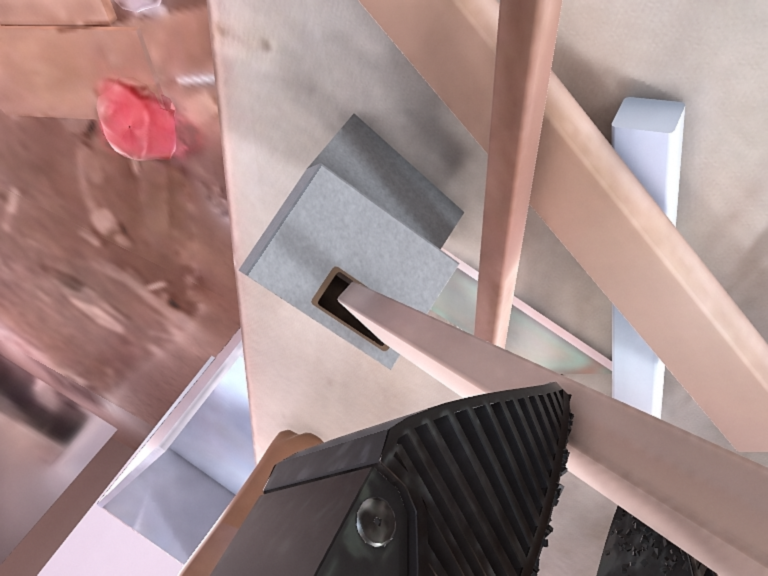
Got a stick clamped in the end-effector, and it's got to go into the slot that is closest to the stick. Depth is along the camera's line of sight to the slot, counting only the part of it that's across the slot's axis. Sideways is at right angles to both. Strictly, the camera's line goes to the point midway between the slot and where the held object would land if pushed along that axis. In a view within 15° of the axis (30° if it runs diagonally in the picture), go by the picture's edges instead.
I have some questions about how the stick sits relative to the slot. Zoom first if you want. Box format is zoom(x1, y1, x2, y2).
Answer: zoom(290, 230, 480, 420)
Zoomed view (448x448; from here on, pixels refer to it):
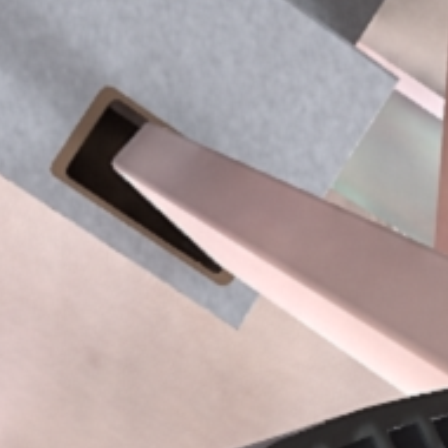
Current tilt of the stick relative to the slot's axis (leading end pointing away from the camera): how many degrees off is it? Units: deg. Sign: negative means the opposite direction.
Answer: 0
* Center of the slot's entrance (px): (166, 187)
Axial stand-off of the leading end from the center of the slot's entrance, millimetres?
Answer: Hard to tell when looking along the axis: probably 0 to 14 mm. A side view would help.
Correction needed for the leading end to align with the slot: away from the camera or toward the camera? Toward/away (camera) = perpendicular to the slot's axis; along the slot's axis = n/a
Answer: Toward
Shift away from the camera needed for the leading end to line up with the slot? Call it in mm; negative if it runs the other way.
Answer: -3.4
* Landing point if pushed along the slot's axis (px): (185, 193)
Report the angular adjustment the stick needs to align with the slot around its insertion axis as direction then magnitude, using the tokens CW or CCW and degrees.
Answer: CCW 9
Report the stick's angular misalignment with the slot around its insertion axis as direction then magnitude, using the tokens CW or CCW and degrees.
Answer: CW 9
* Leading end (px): (187, 194)
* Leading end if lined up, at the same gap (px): (168, 188)
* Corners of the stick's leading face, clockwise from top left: (149, 118), (263, 225), (223, 269), (109, 163)
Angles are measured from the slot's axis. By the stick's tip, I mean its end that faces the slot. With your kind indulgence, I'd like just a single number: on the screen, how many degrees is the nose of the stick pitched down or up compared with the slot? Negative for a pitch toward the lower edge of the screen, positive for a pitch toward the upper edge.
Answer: +2°
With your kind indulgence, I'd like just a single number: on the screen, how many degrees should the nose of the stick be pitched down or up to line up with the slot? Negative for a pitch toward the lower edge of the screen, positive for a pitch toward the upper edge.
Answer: -2°
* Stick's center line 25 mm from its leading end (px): (224, 216)
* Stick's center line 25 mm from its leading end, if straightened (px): (227, 212)
